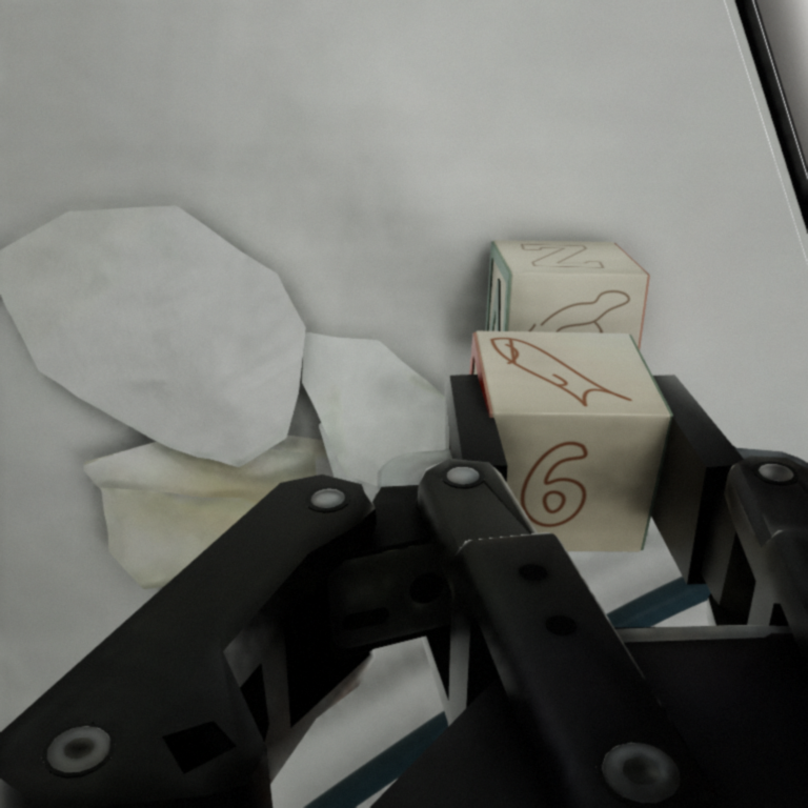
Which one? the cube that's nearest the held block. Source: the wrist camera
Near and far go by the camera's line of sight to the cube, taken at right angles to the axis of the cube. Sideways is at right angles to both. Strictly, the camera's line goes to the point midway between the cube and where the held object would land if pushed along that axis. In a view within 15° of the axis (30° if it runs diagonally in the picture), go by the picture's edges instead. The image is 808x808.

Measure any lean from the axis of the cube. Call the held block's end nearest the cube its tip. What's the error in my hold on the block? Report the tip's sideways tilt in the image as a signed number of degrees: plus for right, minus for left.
5°

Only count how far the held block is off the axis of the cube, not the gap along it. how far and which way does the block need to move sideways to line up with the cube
11.3 mm right

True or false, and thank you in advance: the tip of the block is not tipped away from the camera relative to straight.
True

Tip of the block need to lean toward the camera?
No
